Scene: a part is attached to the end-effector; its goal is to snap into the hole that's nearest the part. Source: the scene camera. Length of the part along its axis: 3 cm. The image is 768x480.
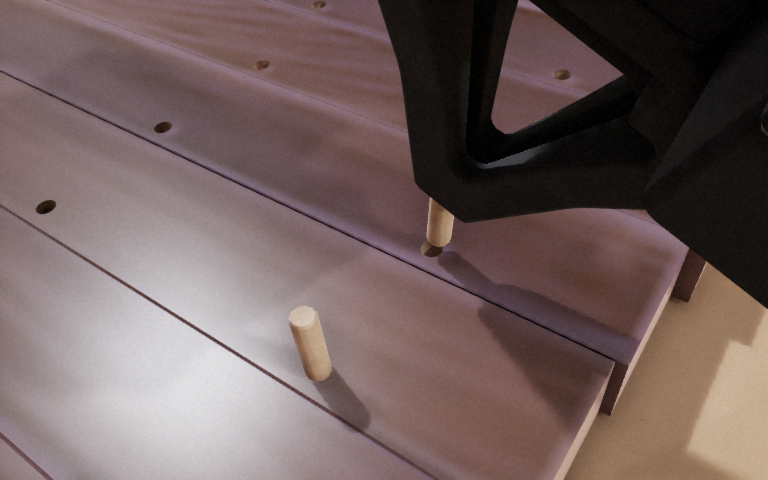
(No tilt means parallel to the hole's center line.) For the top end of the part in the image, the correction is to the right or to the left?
left
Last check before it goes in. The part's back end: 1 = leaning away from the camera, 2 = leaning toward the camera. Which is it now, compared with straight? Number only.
2
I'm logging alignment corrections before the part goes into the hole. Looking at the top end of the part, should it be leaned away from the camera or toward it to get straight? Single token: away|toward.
away
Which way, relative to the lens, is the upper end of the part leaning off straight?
Toward the lens
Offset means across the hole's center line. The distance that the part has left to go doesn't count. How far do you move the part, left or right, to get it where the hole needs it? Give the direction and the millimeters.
1.6 mm left
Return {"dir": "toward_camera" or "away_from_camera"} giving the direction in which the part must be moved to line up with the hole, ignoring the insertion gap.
{"dir": "away_from_camera"}
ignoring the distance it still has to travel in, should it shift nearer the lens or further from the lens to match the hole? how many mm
further from the lens, 0.7 mm
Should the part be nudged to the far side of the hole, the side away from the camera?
Yes
